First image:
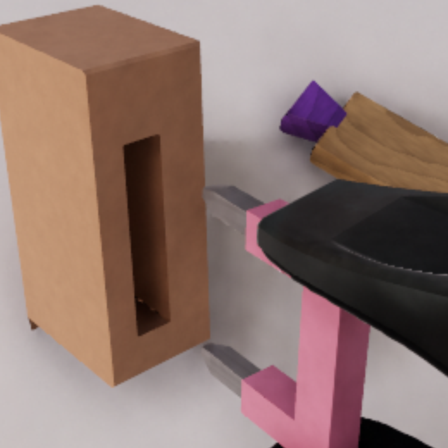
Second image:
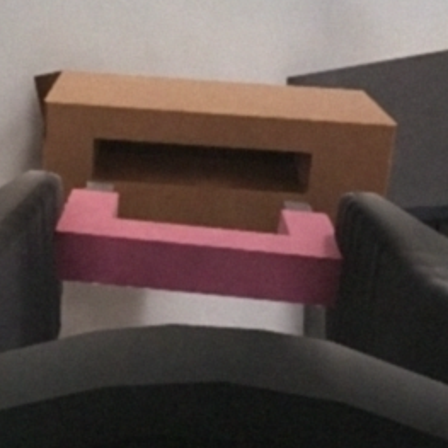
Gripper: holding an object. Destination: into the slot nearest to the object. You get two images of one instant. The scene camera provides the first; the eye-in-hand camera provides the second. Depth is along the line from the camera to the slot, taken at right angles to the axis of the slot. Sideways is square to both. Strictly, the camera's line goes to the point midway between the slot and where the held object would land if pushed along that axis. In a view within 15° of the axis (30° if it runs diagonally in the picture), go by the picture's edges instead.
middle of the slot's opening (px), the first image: (148, 239)
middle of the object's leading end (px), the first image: (205, 273)
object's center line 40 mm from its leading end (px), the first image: (351, 372)
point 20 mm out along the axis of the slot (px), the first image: (209, 277)
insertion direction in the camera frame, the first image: [-0.67, -0.34, 0.66]
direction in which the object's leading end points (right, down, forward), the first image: [-0.65, -0.36, 0.67]
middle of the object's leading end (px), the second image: (196, 198)
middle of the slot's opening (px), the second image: (201, 166)
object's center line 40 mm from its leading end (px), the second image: (198, 269)
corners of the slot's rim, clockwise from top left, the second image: (93, 138), (312, 152), (307, 193), (91, 179)
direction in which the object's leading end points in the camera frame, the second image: [0.02, -0.30, 0.95]
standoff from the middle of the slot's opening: 17 mm
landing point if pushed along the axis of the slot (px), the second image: (194, 174)
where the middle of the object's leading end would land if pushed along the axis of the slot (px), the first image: (155, 242)
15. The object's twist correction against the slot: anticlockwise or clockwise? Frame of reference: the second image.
The twist correction is anticlockwise.
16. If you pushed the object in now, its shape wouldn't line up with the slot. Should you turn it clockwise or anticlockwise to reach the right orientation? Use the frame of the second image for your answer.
Turn it anticlockwise.
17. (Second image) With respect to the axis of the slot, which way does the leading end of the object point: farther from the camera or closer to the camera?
farther
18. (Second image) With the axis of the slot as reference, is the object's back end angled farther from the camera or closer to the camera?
closer
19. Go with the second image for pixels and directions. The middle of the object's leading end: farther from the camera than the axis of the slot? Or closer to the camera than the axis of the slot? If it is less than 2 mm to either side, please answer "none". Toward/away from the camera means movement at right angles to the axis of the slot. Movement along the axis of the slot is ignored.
none
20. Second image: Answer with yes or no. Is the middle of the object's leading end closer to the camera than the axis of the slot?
no
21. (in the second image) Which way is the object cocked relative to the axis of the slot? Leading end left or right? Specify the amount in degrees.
right, 1.0 degrees
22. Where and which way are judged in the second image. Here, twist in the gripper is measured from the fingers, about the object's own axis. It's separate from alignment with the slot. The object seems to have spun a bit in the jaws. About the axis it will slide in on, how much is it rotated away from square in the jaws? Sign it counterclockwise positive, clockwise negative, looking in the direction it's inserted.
-2.6°
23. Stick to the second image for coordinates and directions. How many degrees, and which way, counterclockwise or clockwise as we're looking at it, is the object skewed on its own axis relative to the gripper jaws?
2.6 degrees clockwise
